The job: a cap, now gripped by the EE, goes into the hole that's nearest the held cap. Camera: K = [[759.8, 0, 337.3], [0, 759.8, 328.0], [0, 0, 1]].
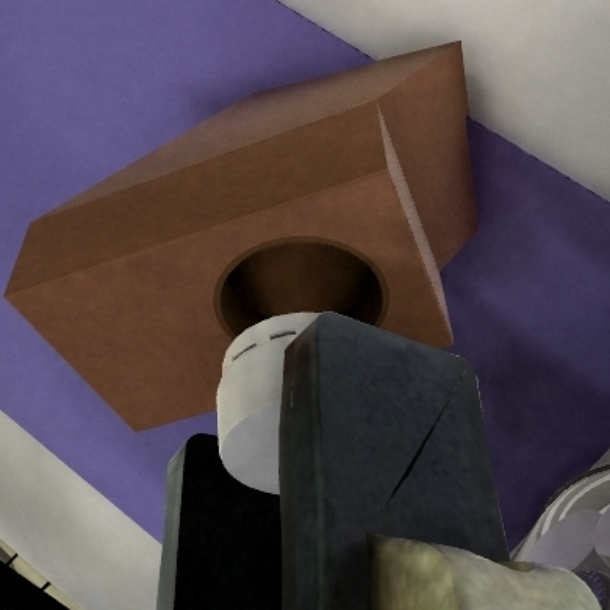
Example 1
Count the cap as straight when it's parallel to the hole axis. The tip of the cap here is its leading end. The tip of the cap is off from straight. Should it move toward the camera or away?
away
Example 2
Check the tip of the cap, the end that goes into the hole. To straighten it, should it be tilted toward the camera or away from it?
Away from it
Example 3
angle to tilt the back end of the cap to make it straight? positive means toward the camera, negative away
+2.0°
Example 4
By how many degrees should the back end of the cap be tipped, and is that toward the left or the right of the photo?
2.5°, toward the left.
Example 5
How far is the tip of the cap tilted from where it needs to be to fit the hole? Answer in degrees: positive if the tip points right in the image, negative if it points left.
-2.5°
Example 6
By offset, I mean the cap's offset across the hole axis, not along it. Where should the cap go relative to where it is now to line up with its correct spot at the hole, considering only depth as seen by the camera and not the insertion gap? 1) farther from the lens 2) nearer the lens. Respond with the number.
1
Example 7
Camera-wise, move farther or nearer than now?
Farther
